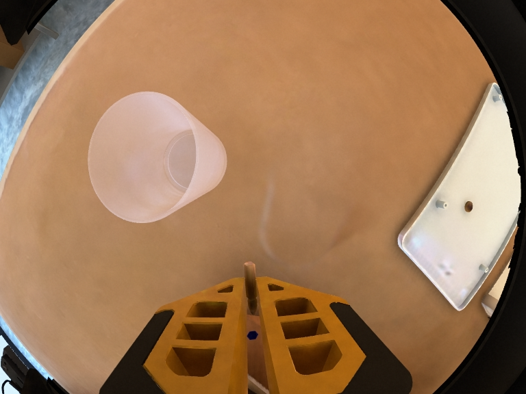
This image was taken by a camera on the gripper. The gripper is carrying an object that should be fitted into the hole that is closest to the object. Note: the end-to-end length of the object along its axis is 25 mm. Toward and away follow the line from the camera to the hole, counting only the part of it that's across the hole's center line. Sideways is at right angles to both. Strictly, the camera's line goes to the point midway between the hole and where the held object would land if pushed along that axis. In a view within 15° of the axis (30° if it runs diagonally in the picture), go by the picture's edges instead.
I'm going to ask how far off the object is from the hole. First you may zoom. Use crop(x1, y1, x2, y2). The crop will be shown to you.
crop(190, 240, 320, 370)
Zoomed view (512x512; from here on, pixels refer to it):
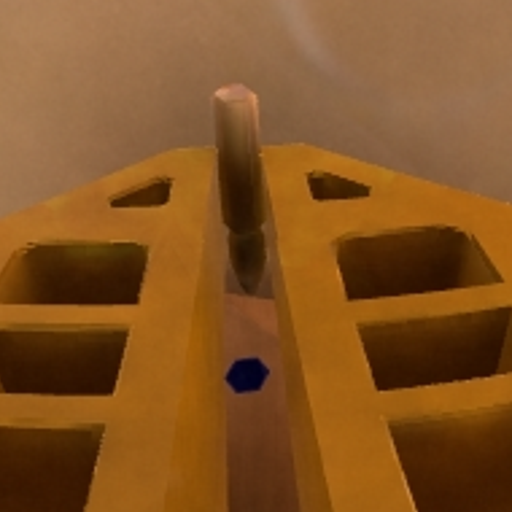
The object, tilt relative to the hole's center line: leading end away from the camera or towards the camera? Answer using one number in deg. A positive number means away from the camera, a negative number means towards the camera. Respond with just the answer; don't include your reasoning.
-11
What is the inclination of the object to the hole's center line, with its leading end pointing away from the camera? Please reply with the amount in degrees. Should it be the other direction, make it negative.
-11
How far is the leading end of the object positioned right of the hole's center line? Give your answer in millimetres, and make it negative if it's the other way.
+4.7
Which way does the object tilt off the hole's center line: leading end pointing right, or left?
Left
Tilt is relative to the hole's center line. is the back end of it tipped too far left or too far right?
right
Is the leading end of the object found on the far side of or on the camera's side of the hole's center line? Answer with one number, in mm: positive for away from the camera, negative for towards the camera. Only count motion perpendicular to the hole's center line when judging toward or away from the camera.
-2.9
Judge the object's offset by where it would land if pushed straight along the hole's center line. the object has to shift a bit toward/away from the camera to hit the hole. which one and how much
away, 2.9 mm
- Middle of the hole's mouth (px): (247, 375)
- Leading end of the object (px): (251, 289)
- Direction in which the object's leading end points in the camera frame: [0.05, 0.97, 0.24]
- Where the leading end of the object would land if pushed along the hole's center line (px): (290, 377)
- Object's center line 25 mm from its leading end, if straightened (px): (187, 138)
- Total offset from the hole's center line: 5.5 mm
